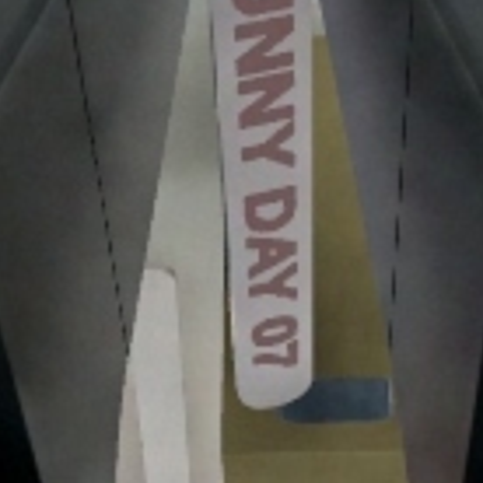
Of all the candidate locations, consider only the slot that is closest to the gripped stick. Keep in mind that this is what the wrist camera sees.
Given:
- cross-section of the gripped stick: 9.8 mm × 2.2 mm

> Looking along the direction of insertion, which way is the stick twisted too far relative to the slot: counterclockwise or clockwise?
counterclockwise

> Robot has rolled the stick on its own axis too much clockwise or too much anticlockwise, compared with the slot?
anticlockwise

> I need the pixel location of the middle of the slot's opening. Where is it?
(335, 400)

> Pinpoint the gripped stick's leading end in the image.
(274, 400)

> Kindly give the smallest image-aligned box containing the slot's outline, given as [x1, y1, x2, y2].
[281, 378, 389, 422]

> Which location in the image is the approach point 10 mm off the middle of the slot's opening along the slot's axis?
(335, 359)

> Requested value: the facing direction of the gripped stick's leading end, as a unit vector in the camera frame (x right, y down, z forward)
[-0.01, 0.59, 0.81]

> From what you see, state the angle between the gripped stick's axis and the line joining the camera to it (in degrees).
31°

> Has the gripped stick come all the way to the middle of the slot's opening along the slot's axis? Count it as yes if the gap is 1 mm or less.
yes

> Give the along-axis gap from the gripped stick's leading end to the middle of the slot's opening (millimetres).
0 mm

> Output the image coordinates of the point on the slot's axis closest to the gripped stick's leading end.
(335, 398)

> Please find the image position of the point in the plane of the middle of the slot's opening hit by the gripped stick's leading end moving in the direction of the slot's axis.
(275, 401)
